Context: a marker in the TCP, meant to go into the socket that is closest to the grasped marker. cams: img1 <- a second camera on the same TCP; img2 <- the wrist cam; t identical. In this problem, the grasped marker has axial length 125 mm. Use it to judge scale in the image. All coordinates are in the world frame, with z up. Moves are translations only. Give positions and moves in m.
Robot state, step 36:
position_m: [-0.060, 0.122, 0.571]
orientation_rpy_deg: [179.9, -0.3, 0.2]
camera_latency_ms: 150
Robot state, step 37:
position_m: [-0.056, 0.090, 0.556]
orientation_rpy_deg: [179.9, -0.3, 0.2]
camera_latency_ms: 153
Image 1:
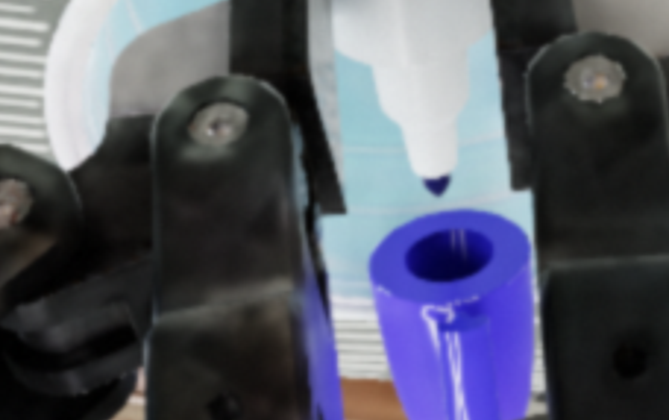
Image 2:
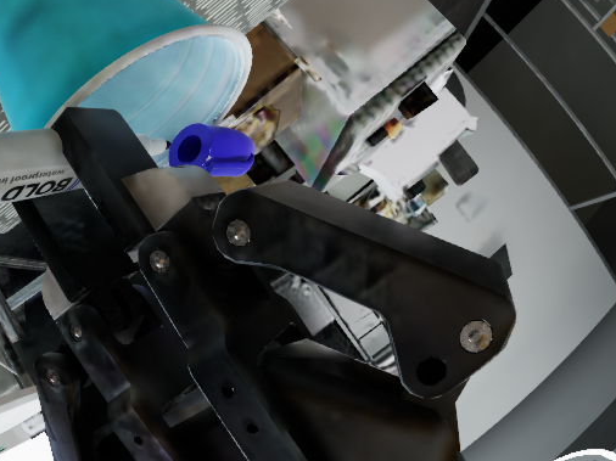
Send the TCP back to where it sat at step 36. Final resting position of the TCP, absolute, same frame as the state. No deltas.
[-0.060, 0.122, 0.571]
